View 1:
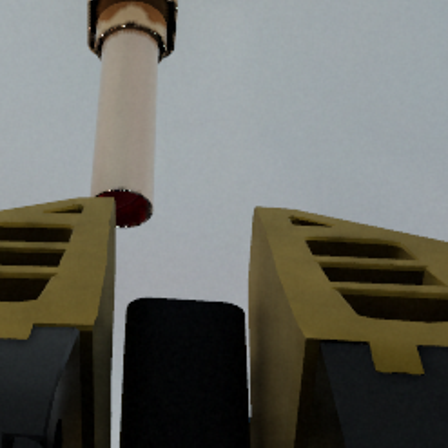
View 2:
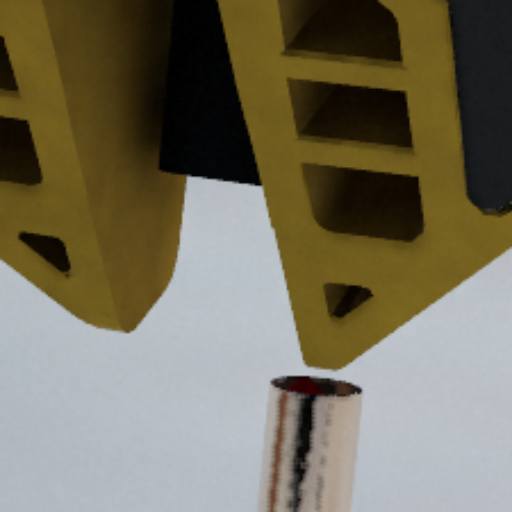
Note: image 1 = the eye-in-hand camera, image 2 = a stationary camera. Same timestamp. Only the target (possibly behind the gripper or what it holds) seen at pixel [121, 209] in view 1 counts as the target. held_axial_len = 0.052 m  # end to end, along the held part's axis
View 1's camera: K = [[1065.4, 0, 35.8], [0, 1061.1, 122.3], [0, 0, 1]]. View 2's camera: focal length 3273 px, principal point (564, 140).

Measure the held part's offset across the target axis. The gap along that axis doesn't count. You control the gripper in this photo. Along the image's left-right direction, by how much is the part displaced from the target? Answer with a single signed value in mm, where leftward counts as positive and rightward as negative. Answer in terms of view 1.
-8.8 mm
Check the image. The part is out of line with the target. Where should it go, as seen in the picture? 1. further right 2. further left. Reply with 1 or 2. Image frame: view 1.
2
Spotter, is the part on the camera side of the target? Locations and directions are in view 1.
Yes
